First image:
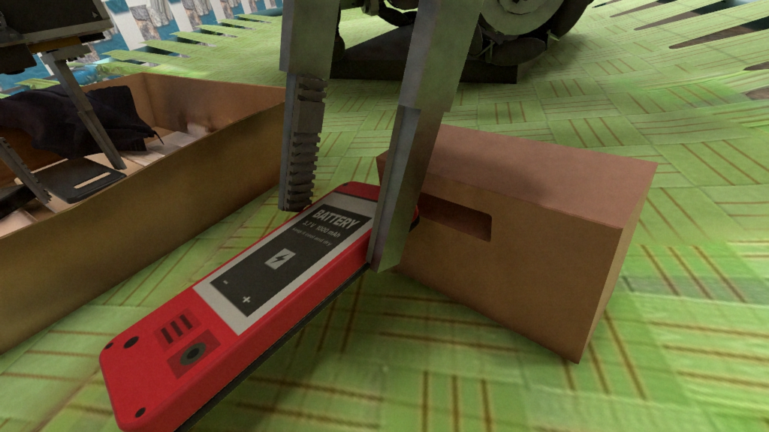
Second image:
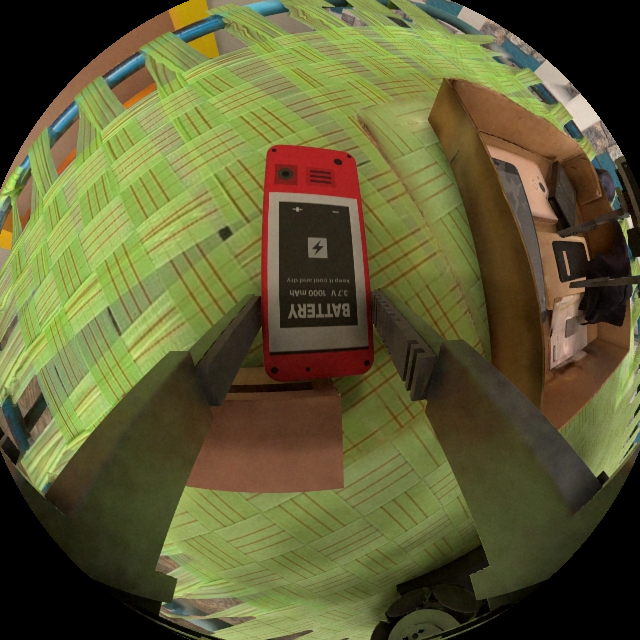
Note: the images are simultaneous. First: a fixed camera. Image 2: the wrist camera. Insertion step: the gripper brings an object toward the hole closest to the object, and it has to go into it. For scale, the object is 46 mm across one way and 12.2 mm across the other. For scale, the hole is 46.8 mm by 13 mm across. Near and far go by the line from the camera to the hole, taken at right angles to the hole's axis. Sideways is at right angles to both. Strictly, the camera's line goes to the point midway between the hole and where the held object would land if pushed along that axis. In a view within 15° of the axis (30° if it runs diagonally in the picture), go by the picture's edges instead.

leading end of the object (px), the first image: x=384, y=196
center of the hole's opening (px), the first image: x=438, y=210
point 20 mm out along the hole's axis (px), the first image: x=407, y=237
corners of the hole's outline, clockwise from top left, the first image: x=392, y=182, x=492, y=215, x=490, y=243, x=396, y=206
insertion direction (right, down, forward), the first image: [0.66, -0.51, 0.56]
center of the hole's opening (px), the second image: x=258, y=388
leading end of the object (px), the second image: x=319, y=376
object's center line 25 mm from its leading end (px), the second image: x=317, y=317
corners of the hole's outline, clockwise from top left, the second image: x=202, y=392, x=213, y=385, x=312, y=381, x=314, y=389
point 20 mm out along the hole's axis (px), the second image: x=254, y=341
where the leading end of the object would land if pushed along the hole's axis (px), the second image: x=320, y=385
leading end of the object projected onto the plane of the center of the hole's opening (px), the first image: x=389, y=192
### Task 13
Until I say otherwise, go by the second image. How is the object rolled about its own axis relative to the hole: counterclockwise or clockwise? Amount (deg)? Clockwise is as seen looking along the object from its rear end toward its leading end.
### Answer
counterclockwise, 9 deg
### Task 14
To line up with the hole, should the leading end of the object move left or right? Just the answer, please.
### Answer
left
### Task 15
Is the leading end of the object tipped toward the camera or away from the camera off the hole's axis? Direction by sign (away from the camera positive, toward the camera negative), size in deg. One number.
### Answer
-3
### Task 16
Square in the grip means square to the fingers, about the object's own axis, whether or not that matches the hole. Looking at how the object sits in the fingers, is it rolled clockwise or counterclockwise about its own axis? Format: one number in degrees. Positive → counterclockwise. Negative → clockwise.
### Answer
14
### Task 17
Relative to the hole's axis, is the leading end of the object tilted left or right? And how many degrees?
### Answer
left, 1 deg
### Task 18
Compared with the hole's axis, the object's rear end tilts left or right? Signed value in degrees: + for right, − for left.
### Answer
1
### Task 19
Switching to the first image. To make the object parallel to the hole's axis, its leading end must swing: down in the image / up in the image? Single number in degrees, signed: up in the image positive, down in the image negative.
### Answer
-1
